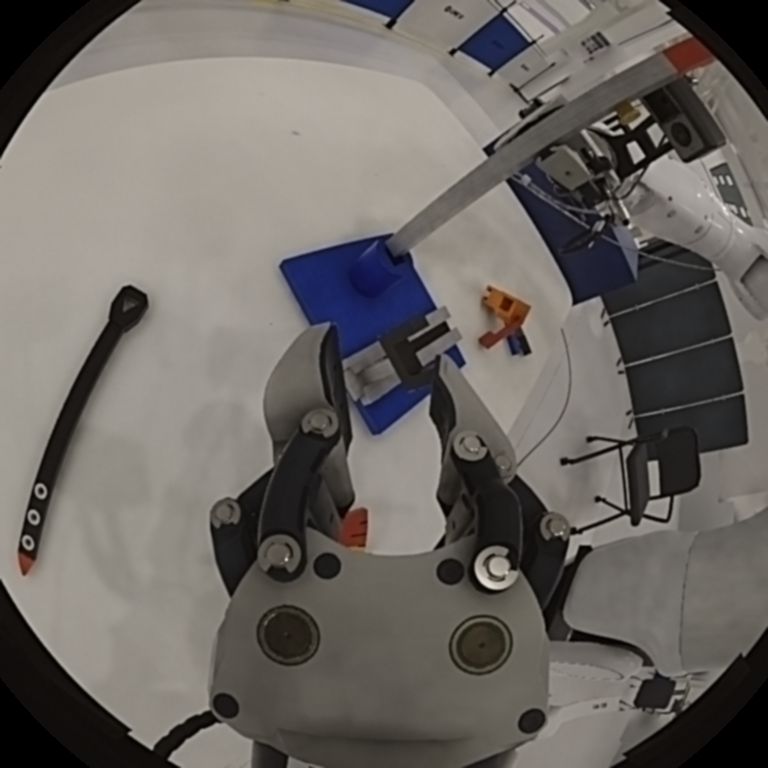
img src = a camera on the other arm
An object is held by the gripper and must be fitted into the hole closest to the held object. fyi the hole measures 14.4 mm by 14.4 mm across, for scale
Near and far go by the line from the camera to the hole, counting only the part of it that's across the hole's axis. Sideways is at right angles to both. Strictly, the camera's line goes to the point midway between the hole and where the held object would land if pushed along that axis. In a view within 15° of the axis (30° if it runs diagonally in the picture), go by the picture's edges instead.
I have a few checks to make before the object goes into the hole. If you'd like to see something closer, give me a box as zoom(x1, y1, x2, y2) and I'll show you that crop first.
zoom(360, 180, 460, 280)
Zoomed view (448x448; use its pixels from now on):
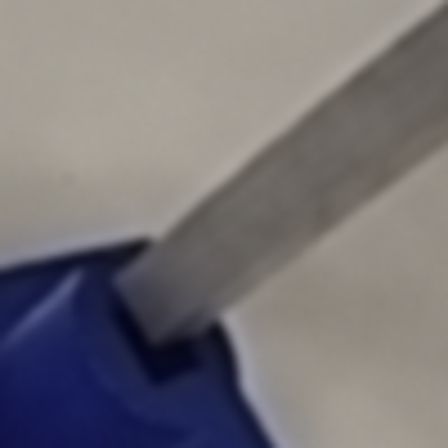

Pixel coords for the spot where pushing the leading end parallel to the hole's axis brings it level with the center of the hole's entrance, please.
(152, 309)

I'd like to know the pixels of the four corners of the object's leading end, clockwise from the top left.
(109, 279), (159, 267), (201, 333), (151, 347)

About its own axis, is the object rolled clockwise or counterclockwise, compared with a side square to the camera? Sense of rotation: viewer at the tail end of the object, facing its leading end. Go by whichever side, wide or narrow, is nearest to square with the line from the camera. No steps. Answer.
Clockwise

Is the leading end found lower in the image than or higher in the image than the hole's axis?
Higher

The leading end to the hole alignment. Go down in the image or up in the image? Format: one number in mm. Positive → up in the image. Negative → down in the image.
-4.9

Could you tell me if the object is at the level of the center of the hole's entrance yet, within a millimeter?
Yes

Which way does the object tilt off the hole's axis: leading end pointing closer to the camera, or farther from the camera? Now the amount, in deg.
2 deg closer

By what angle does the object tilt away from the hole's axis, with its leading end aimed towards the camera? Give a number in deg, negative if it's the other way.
+2

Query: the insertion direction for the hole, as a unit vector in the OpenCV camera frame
[-0.58, 0.22, 0.79]

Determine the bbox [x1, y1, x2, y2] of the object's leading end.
[109, 267, 201, 347]

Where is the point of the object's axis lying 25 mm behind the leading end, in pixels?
(251, 228)

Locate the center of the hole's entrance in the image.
(160, 339)

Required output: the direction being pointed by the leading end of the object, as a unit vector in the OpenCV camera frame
[-0.59, 0.25, 0.77]

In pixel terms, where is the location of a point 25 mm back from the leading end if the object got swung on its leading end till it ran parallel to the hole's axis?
(249, 230)

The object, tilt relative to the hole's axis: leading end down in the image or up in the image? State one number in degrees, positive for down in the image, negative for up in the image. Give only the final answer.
0

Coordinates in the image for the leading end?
(156, 306)
